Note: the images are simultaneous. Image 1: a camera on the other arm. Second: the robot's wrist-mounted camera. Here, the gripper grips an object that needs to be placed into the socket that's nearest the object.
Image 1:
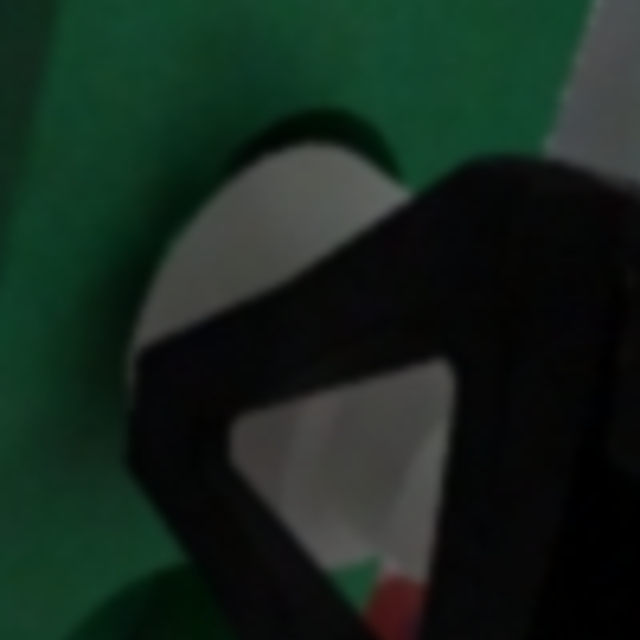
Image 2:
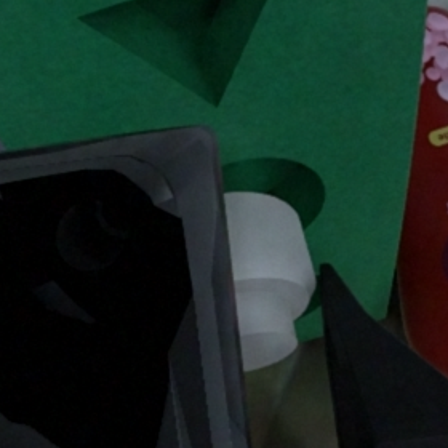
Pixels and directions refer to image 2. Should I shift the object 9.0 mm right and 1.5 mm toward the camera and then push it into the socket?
Yes. It's already straight, so go ahead.
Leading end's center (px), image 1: (265, 321)
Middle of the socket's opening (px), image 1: (278, 282)
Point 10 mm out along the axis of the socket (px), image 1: (335, 325)
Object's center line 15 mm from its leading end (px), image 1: (354, 389)
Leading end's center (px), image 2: (222, 243)
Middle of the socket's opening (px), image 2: (247, 212)
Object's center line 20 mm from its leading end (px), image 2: (236, 307)
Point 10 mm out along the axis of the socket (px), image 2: (255, 242)
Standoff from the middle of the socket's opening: 6.7 mm
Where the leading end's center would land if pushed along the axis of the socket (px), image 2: (217, 223)
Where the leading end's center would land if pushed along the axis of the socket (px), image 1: (227, 292)
